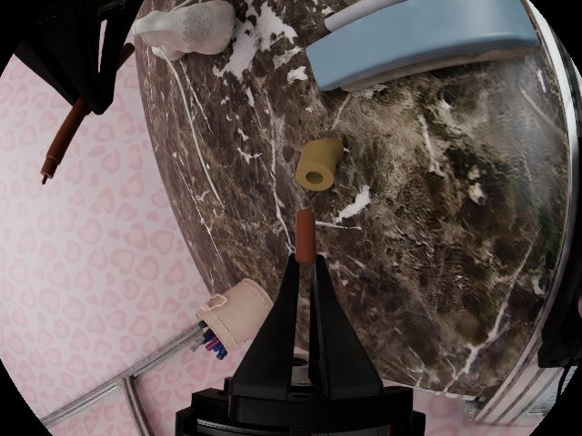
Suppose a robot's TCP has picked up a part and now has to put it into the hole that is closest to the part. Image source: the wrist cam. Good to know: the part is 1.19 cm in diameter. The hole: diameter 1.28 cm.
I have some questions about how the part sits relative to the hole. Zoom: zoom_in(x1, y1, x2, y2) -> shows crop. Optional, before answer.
zoom_in(230, 160, 390, 320)
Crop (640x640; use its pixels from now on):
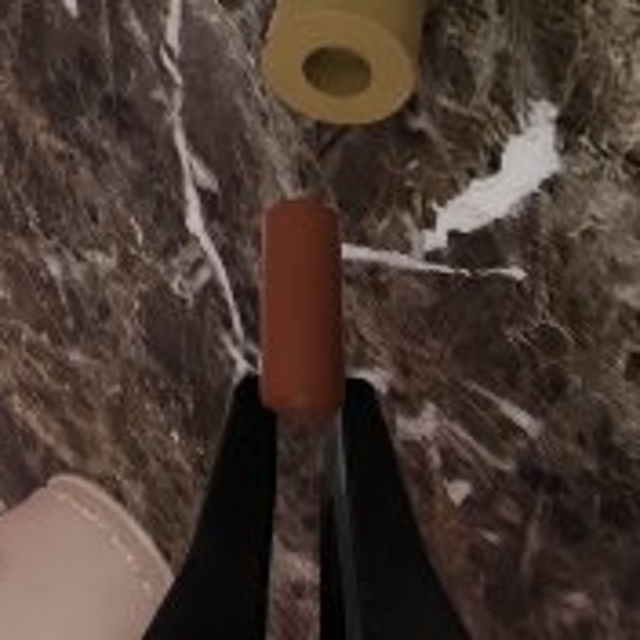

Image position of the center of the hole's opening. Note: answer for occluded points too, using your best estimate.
(337, 72)

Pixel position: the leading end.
(301, 213)

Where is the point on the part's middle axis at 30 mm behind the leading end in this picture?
(302, 402)

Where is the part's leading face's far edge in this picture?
(296, 231)

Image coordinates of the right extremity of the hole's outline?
(372, 80)

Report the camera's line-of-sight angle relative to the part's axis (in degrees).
61 deg

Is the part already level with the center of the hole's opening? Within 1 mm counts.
No

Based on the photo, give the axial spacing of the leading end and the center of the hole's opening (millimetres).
35.2 mm

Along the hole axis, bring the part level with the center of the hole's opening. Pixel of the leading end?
(337, 56)

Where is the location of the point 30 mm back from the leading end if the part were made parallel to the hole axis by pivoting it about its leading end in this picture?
(259, 389)

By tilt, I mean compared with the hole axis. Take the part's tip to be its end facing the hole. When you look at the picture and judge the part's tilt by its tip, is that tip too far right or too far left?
The tip is too far left.

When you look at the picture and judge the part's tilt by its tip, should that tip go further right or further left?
The tip should go further right.

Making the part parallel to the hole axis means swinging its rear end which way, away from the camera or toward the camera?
Toward

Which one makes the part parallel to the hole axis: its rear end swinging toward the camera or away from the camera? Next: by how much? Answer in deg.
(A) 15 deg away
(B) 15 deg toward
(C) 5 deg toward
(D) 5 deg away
C

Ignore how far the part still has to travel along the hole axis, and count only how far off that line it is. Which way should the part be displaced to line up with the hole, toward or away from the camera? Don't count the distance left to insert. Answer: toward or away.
away

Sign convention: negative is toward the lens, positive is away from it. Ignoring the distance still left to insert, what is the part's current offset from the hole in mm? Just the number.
-4.1
